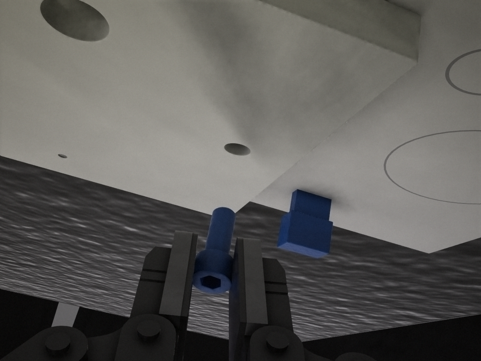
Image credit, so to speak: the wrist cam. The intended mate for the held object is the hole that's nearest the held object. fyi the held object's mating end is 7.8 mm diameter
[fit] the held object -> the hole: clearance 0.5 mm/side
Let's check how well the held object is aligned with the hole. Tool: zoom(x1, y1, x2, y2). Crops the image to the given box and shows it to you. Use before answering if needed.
zoom(110, 90, 350, 330)
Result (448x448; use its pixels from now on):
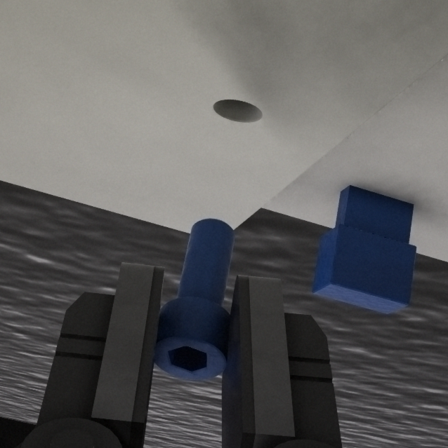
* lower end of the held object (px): (213, 231)
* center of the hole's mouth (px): (237, 112)
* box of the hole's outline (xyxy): [214, 100, 261, 122]
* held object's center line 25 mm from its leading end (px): (190, 350)
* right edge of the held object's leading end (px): (235, 235)
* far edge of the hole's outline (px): (235, 121)
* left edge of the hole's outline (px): (213, 107)
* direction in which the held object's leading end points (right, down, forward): [0.13, -0.72, 0.69]
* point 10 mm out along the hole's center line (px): (227, 161)
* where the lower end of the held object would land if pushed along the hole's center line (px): (236, 115)
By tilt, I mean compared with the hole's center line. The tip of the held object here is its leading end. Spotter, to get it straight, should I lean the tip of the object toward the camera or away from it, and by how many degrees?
Toward the camera, 21°
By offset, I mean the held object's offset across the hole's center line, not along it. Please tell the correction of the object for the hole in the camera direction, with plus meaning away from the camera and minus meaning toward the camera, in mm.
-2 mm
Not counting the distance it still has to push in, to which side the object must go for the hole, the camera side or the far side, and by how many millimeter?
To the camera side, 2 mm.
